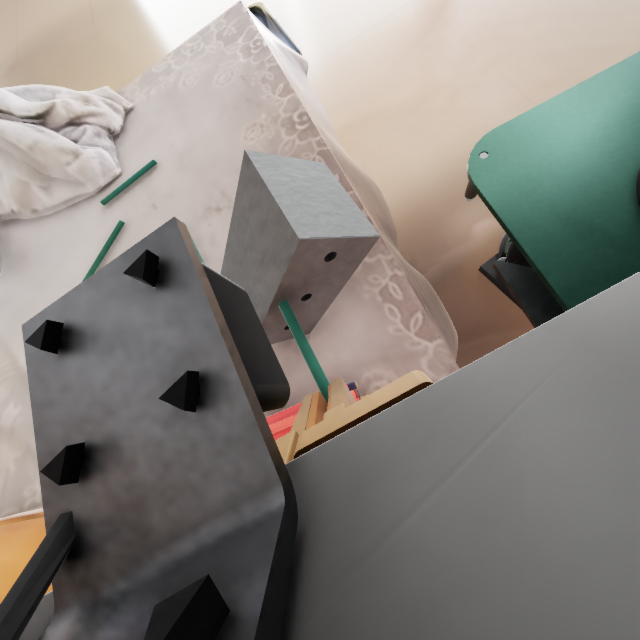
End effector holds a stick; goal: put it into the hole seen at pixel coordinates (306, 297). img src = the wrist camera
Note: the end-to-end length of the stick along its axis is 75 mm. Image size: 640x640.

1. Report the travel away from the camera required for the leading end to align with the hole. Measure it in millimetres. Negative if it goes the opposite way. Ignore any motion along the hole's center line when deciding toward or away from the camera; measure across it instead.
11.5
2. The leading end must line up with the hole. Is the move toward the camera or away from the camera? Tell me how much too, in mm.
Away, 11.5 mm
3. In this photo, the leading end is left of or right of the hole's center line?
Left
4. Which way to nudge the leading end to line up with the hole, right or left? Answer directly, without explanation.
Right
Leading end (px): [282, 303]
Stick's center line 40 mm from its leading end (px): [320, 378]
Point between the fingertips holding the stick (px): [330, 400]
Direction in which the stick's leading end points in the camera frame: [-0.45, -0.83, 0.33]
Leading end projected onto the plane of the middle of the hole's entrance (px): [280, 299]
